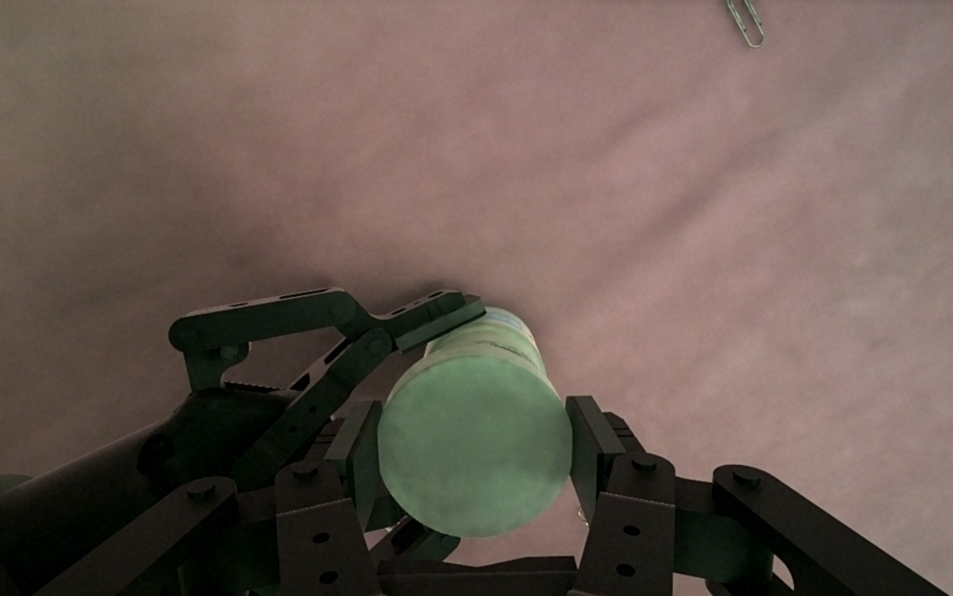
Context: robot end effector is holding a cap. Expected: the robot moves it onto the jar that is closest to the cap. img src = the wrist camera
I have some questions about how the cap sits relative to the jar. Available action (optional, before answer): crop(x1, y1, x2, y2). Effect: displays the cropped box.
crop(290, 220, 620, 550)
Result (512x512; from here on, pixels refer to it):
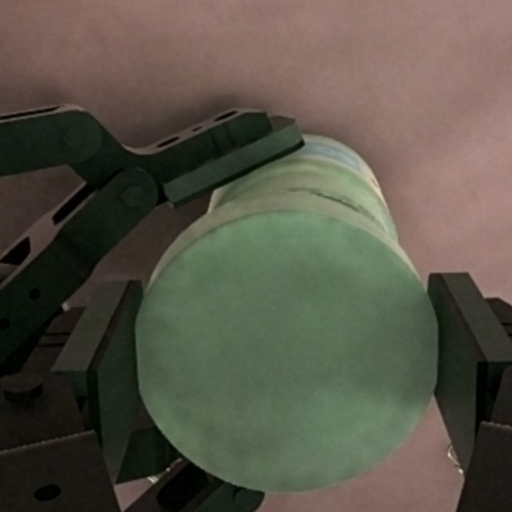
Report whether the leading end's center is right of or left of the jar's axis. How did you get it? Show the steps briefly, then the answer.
Leading end at (284, 325), jar at (298, 282)
Gap along the axis ≈ 29.4 mm
Pushed straight on, it lands at (284, 265)
Its miss has a component of 14.0 px left
Scale that way ≈ 4.39 px/mm
Offset = 14.0 / 4.39 = 3.2 mm
Answer: Left
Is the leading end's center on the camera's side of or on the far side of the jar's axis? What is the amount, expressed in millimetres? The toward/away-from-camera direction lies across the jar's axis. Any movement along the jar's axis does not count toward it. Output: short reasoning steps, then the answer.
Leading end at (284, 325), jar at (298, 282)
Gap along the axis ≈ 29.4 mm
Pushed straight on, it lands at (284, 265)
Its miss has a component of 17.5 px towards the camera
Scale that way ≈ 4.09 px/mm
Offset = 17.5 / 4.09 = 4.3 mm
Answer: Camera's side, 4.3 mm
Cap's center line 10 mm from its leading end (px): (284, 350)
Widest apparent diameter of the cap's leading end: 284 px
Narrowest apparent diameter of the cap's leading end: 261 px
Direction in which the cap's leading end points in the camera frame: [0.00, -0.21, 0.98]
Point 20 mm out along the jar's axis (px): (300, 322)
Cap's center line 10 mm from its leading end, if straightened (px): (285, 350)
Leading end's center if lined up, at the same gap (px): (302, 345)
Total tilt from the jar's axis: 1°
